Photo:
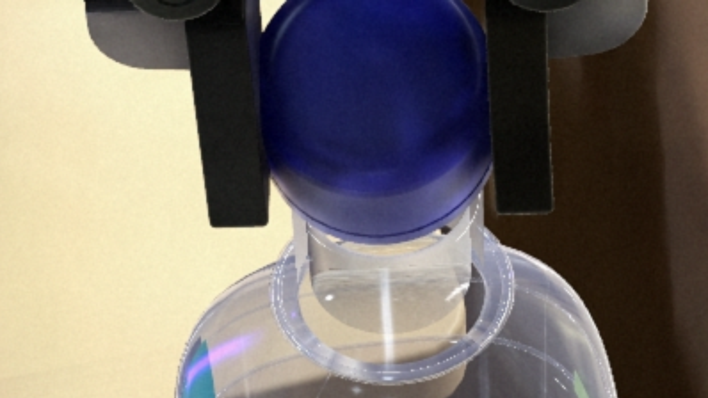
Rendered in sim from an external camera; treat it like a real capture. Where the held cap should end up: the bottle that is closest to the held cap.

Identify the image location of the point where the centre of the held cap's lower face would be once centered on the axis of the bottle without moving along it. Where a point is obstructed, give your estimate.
(383, 133)

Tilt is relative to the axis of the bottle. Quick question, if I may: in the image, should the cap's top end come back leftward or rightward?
It should come back 2° rightward.

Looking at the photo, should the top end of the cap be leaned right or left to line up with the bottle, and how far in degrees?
Right, 2°

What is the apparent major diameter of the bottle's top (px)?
193

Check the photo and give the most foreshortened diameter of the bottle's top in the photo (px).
144

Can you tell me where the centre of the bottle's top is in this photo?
(386, 192)

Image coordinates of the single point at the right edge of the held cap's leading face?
(500, 122)

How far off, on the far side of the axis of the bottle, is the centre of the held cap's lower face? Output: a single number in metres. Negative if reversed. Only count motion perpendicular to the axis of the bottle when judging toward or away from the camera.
0.0005

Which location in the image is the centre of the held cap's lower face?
(380, 130)

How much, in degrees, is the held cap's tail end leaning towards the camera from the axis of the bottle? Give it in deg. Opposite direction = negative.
25

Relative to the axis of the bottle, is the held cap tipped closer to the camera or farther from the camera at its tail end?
Closer

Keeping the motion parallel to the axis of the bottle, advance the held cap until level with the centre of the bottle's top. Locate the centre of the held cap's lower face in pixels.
(383, 189)

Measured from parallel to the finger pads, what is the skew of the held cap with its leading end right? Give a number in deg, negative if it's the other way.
0
